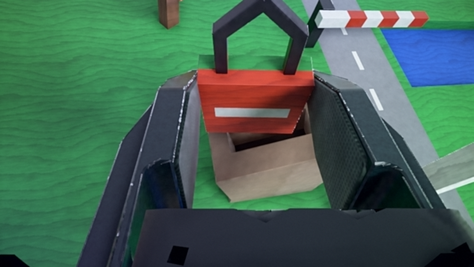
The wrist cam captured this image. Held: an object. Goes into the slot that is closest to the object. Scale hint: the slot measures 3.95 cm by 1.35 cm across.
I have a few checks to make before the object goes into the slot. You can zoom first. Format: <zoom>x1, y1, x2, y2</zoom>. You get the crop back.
<zoom>120, 0, 360, 240</zoom>
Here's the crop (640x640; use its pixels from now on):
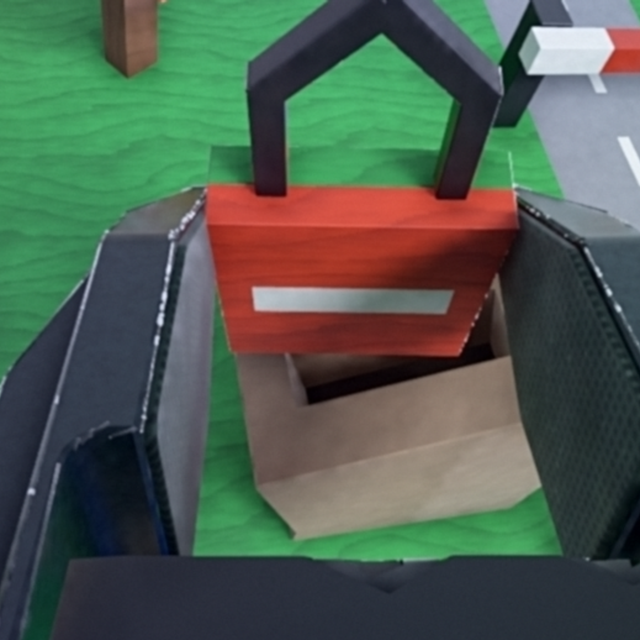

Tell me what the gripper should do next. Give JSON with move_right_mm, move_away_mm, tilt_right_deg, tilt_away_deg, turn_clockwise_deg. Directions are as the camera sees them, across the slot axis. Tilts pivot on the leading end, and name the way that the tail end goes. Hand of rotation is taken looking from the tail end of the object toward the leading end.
{"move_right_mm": 7.7, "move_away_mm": -2.4, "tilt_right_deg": -10, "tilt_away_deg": 3, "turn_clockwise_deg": -12}

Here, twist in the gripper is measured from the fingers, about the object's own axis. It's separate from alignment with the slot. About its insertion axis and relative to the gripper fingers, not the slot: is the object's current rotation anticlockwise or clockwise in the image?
clockwise

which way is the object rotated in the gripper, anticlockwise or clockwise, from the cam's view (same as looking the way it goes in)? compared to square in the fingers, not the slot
clockwise

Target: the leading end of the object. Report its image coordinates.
(344, 322)

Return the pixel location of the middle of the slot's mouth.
(396, 347)

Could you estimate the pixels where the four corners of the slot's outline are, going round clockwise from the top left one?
(282, 341), (494, 288), (517, 354), (295, 408)

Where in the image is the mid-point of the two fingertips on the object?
(353, 209)

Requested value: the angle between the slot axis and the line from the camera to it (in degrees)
26 degrees

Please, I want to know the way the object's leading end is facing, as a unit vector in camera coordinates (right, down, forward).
[-0.02, 0.40, 0.92]

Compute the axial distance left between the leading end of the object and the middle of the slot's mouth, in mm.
9 mm

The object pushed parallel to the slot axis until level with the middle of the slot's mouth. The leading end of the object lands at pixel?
(351, 346)

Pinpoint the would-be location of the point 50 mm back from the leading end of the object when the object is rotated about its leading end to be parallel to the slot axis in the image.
(283, 115)
